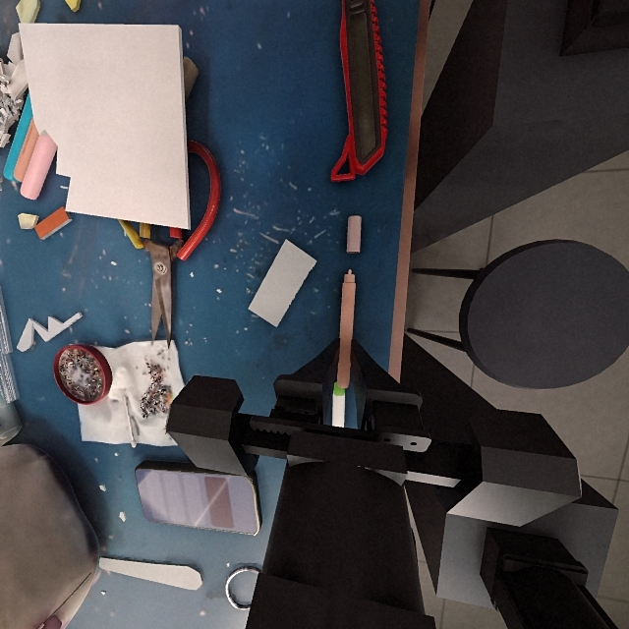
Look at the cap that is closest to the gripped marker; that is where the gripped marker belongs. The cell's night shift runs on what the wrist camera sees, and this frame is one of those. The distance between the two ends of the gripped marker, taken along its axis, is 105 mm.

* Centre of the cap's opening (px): [353, 252]
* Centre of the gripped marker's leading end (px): [349, 269]
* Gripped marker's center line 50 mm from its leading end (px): [346, 326]
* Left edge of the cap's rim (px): [347, 252]
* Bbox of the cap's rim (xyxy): [347, 251, 358, 253]
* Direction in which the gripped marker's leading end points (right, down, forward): [0.05, -1.00, -0.04]
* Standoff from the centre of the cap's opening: 15 mm
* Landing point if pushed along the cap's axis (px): [350, 252]
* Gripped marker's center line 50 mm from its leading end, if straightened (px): [347, 325]
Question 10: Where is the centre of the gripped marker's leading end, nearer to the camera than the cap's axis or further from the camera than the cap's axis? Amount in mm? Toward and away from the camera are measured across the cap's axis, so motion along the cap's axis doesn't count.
Can't tell exactly from this view: somewhere between 11 mm nearer and 12 mm further. A closer look or another angle would help.
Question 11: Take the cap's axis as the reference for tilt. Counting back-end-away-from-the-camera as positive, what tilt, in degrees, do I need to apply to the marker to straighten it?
7 degrees
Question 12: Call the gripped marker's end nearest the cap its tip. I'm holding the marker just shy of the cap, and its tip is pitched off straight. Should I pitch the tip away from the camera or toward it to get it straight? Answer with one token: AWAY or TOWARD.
TOWARD
